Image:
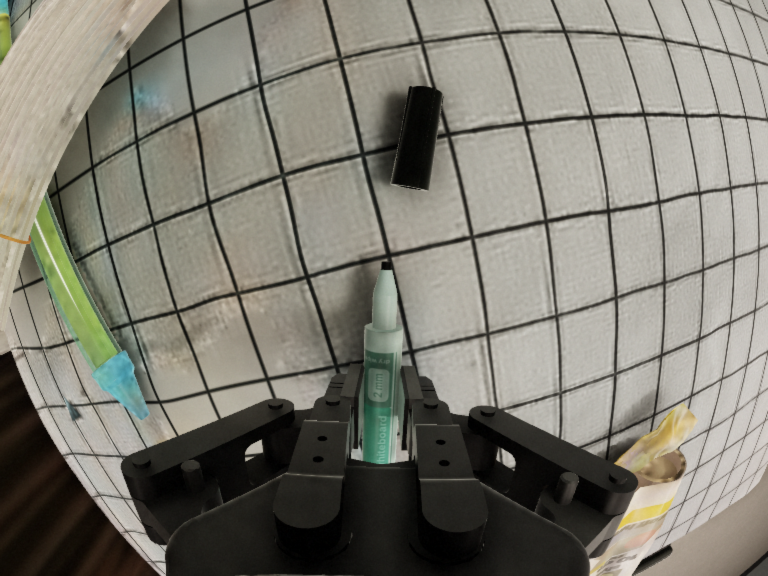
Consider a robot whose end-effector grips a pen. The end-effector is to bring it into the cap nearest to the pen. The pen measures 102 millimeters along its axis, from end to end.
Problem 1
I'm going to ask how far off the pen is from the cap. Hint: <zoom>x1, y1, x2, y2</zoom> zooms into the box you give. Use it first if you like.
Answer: <zoom>300, 150, 510, 360</zoom>
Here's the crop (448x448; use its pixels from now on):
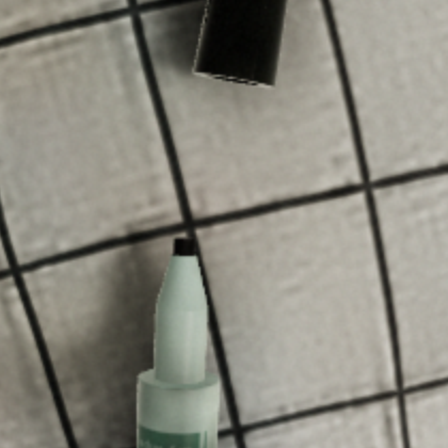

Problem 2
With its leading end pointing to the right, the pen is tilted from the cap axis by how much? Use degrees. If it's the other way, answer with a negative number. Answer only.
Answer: -8

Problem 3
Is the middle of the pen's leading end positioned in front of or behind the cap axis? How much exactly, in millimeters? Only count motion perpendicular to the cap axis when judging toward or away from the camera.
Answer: Can't tell exactly from this view: somewhere between 17.0 mm in front and 10.0 mm behind. I'd look again from closer, or from another side.

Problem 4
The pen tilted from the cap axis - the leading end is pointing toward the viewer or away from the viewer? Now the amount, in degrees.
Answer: 4° away
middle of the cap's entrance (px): x=234, y=80
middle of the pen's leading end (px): x=184, y=238
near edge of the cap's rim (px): x=234, y=79
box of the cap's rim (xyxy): [207, 75, 260, 85]
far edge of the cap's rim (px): x=233, y=82
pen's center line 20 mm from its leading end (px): x=180, y=341
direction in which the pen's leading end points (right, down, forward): [0.04, -0.99, -0.16]

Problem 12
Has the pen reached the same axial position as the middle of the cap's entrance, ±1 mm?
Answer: no
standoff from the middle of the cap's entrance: 31.0 mm
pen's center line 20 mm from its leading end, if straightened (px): x=166, y=338
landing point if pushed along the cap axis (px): x=213, y=76
